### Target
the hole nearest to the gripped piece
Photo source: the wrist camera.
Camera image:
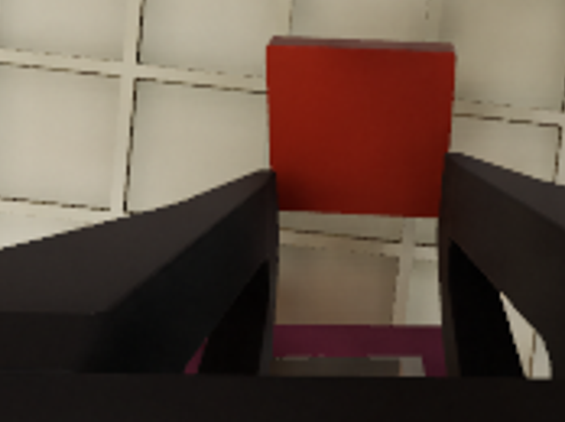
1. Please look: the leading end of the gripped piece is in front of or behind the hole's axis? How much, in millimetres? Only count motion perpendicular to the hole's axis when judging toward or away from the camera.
Behind, 11 mm

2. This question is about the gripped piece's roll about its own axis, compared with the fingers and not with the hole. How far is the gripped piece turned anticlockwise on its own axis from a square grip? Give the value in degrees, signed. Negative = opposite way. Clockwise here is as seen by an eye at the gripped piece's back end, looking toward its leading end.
-4.1

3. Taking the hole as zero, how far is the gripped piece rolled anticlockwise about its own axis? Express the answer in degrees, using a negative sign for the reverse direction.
-8.8

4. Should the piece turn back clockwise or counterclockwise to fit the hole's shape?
counterclockwise

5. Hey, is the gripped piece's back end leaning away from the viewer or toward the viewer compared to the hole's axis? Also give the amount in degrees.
Away, 0.4 deg

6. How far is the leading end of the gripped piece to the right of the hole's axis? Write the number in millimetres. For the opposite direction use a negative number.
5

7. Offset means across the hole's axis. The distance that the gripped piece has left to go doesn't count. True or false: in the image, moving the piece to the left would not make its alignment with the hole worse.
True

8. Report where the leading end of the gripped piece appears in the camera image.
[358, 208]

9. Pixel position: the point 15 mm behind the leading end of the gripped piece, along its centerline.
[360, 113]

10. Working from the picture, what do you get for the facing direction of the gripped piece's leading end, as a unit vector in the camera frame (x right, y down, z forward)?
[-0.02, 0.86, 0.51]

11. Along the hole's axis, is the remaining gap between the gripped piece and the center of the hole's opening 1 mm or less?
No

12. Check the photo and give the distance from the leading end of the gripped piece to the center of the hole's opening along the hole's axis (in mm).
21 mm

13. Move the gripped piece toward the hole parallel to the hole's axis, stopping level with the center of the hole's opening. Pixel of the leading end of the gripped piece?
[349, 324]

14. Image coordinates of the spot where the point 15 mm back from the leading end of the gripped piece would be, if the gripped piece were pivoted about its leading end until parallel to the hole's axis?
[366, 114]

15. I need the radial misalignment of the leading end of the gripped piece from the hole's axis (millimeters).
12 mm
